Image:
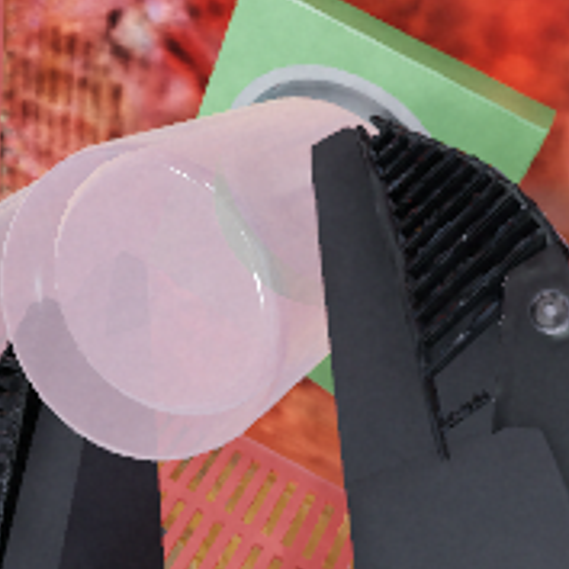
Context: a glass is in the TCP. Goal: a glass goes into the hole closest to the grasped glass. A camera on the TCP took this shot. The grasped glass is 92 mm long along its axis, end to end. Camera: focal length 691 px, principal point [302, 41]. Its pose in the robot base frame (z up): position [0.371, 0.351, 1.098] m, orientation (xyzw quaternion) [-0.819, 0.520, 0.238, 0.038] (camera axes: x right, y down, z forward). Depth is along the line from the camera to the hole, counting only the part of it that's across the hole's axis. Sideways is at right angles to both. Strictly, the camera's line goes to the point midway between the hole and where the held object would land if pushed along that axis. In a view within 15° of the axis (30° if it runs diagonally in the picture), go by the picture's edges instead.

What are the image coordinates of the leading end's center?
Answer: [309, 203]

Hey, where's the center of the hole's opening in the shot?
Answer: [330, 181]

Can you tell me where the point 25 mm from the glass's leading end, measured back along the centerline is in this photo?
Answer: [276, 220]

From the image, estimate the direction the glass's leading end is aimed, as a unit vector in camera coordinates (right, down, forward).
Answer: [0.34, 0.06, 0.94]

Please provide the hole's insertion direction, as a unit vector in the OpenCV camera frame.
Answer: [0.43, -0.19, 0.88]

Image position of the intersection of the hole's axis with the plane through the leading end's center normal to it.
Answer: [306, 202]

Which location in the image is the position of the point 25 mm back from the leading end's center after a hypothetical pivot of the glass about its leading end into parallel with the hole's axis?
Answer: [267, 242]

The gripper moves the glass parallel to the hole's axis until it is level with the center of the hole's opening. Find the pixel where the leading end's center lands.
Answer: [332, 181]

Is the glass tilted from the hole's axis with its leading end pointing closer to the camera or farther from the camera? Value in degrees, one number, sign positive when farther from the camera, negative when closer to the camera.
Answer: +14

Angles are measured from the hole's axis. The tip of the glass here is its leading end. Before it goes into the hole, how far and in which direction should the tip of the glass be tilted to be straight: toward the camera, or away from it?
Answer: 14° toward the camera

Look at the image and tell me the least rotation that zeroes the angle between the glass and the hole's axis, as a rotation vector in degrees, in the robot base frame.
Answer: [1, -15, 0]

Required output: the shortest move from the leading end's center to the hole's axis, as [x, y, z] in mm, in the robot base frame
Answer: [-0.2, 0.8, 0.0]

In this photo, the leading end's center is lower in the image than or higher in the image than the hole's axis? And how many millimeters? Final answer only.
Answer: 1 mm lower

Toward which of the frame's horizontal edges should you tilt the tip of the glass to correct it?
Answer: Toward the top edge

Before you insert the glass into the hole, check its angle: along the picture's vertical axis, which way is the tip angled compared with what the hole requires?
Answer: Down
